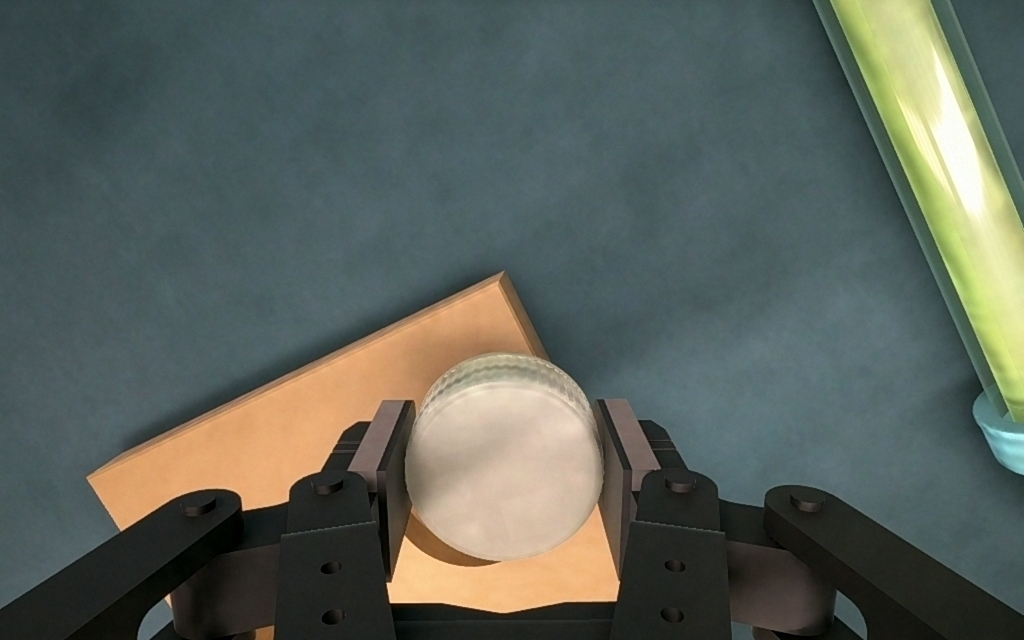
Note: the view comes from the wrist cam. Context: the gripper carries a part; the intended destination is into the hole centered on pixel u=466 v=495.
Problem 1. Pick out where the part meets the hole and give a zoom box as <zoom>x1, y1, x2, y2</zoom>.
<zoom>310, 60, 860, 610</zoom>
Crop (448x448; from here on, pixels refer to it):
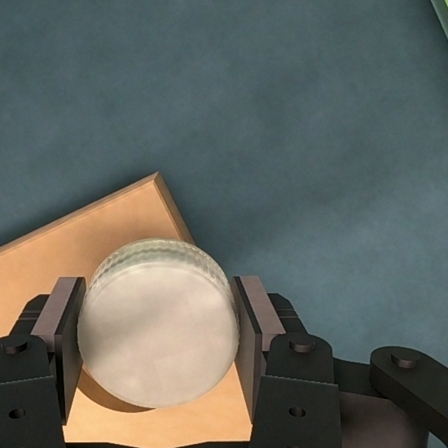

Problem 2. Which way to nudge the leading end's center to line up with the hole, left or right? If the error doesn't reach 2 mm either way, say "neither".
Left

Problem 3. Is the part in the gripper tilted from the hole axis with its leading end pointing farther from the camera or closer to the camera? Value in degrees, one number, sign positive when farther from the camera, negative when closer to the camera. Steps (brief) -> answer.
If it were straight, the part would be seen about 24° from end-on
It's seen about 23° from end-on
Its tail end leans 24 - 23 = 1° closer to the camera, so its leading end points farther from the camera
So: 1

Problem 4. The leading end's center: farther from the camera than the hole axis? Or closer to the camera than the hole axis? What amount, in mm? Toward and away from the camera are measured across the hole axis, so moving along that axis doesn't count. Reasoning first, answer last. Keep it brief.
Leading end at [159, 308], hole at [127, 354]
Gap along the axis ≈ 23.8 mm
Pushed straight in, it lands at [166, 278]
Its miss has a component of 83.6 px closer to the camera
Scale that way ≈ 2.83 px/mm
Offset = 83.6 / 2.83 = 29.5 mm
So: Closer, 29.5 mm

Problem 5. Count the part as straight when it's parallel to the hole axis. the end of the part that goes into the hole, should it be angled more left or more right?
right

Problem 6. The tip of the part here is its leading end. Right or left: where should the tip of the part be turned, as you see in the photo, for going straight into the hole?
right
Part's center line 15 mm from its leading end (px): [158, 331]
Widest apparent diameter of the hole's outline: 131 px
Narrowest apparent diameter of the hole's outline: 118 px
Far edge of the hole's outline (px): [112, 410]
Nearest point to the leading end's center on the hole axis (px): [115, 393]
